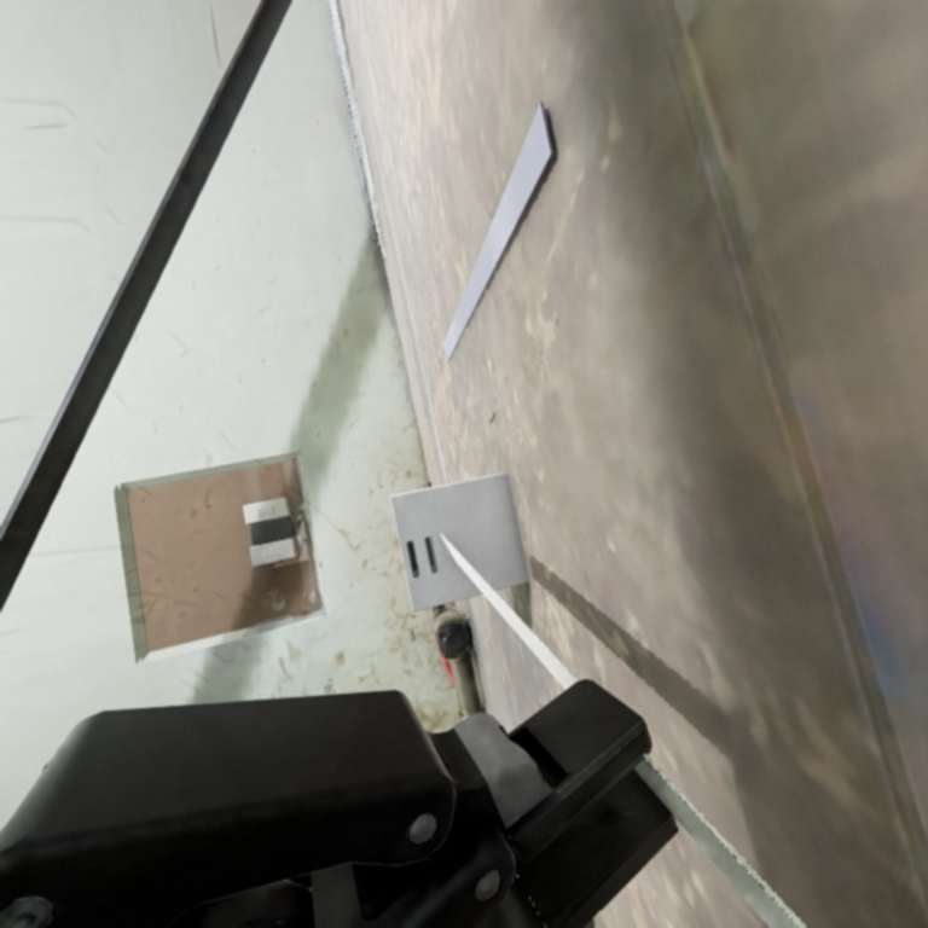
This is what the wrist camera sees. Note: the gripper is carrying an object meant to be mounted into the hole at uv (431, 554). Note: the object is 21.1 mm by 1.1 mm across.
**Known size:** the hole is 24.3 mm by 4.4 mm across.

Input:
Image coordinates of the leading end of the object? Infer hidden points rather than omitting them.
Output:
(448, 547)
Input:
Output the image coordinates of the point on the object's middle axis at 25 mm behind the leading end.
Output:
(460, 560)
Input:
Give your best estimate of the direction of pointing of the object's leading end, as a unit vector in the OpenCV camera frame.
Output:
[-0.30, -0.11, 0.95]
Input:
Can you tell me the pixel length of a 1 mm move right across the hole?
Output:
1.5
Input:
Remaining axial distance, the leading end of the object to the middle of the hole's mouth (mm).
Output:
Can't tell exactly from nearly end-on: about 17 to 47 mm. A look from the side would help.
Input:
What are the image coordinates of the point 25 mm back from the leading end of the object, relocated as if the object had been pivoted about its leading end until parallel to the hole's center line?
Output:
(455, 554)
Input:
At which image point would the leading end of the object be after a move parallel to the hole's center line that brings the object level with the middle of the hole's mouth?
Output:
(443, 542)
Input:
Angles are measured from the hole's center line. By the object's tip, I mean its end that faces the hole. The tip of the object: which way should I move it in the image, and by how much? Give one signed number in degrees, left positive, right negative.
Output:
-7°
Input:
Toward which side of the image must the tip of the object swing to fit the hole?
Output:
Right
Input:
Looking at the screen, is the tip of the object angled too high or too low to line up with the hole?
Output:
Too high
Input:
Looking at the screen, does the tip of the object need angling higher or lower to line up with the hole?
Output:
Lower
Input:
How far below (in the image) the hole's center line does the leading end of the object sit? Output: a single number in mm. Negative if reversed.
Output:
-7.8
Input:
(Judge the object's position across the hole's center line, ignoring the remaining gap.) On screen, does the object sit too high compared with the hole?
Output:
Yes
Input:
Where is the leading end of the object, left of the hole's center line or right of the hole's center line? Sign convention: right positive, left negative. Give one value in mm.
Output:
+8.3
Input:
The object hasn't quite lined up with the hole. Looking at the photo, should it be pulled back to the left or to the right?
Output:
It should be pulled back to the left.
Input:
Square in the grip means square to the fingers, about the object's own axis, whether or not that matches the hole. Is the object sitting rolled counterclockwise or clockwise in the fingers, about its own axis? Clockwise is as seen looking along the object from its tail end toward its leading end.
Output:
counterclockwise
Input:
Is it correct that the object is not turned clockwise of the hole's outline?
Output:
Yes
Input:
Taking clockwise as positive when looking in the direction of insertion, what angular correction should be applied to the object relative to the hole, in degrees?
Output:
19°
